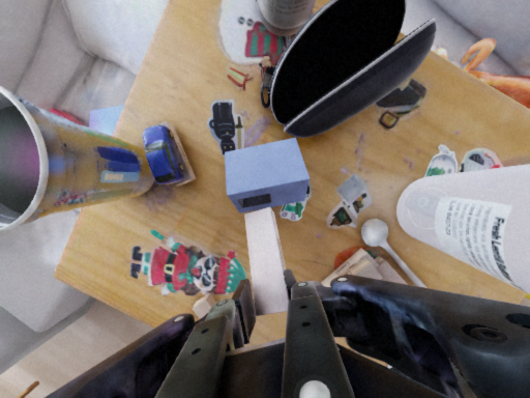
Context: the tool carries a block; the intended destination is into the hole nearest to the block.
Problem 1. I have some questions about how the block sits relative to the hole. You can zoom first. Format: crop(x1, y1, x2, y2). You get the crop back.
crop(190, 160, 380, 350)
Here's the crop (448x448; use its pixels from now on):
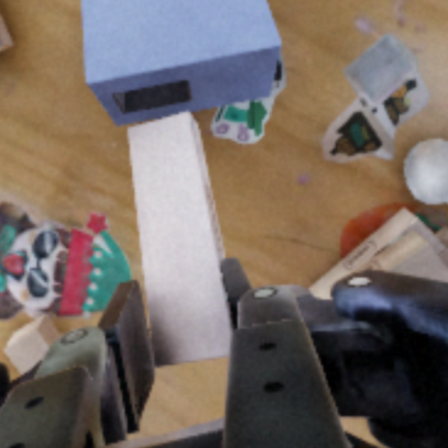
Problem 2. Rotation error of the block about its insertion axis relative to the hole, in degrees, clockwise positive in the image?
-10
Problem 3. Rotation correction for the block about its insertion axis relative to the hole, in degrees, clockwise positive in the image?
+10
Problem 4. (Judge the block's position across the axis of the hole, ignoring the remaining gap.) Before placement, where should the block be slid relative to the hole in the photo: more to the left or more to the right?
It should be slid more to the left.
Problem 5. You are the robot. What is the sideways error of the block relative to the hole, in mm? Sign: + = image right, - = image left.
+2.1 mm
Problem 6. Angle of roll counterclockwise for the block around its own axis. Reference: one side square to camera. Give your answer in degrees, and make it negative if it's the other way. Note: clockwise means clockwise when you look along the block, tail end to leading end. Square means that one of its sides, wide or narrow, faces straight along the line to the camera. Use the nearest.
15
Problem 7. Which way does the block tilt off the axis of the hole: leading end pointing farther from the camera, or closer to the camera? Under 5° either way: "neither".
neither
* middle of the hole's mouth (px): (153,97)
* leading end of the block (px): (163,125)
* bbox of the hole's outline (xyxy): [114, 80, 189, 112]
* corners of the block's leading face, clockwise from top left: (126,127), (188,110), (198,123), (141,139)
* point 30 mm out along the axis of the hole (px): (164,170)
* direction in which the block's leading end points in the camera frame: [-0.16, -0.87, 0.47]
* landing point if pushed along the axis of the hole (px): (159,98)
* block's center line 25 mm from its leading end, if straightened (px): (173,189)
